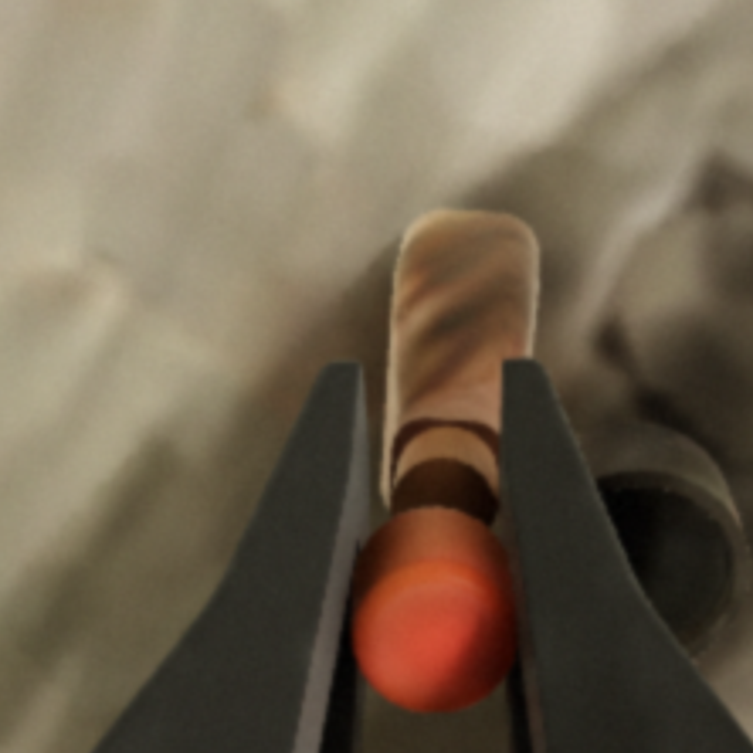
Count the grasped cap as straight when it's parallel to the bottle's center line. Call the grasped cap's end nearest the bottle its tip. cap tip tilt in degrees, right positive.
-3

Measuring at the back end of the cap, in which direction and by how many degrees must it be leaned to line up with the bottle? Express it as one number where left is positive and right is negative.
+3°
